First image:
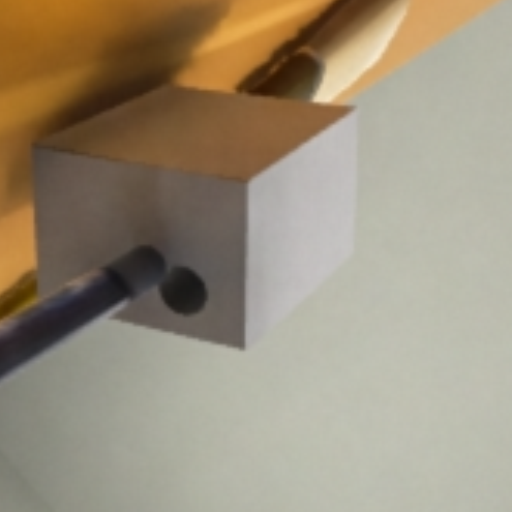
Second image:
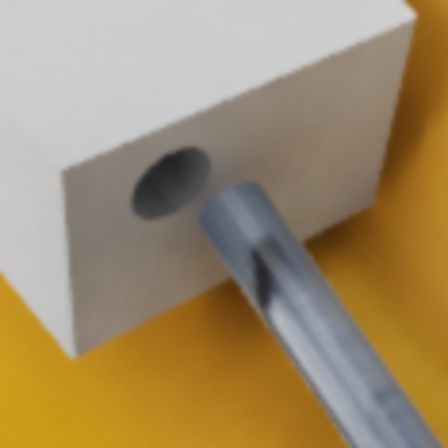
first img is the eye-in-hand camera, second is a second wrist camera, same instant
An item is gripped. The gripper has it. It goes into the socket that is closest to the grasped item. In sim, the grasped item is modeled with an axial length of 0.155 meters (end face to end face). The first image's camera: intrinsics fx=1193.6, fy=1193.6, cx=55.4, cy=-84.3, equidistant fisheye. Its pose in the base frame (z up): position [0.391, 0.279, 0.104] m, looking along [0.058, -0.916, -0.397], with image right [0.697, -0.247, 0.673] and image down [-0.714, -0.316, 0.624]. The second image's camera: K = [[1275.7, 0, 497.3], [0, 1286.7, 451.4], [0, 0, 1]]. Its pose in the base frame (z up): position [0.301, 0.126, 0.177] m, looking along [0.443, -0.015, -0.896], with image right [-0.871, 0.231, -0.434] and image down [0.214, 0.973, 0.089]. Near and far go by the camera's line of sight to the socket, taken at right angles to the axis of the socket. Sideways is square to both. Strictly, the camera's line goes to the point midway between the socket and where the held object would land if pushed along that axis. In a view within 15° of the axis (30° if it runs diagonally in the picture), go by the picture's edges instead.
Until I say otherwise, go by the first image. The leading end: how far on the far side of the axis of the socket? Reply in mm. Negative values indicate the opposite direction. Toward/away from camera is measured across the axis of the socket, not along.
1.4
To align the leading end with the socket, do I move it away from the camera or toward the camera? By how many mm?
1.4 mm toward
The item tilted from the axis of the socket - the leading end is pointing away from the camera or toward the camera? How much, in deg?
7 deg away
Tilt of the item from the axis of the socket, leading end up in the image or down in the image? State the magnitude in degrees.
1 deg down
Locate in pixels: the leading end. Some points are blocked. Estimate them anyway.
[145, 266]
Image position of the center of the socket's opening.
[182, 290]
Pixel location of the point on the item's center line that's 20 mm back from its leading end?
[81, 304]
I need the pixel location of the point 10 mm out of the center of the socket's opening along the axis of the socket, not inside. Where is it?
[149, 314]
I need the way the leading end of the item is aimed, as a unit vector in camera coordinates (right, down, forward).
[0.51, -0.02, 0.86]
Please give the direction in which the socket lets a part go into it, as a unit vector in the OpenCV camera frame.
[0.58, -0.11, 0.81]
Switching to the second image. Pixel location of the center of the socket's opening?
[171, 184]
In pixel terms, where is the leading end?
[230, 206]
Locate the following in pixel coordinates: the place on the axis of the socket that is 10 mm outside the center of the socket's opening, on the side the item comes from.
[237, 258]
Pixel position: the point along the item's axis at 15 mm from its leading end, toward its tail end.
[315, 328]
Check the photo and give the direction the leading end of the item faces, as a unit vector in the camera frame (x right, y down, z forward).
[-0.57, -0.79, 0.21]
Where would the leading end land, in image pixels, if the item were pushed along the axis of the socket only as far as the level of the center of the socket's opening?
[216, 190]
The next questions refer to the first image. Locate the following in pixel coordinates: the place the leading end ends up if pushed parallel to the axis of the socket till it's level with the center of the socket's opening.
[153, 261]
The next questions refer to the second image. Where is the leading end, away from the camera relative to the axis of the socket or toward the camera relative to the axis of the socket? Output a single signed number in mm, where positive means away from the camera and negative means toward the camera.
5.9
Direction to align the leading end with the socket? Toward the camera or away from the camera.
Toward
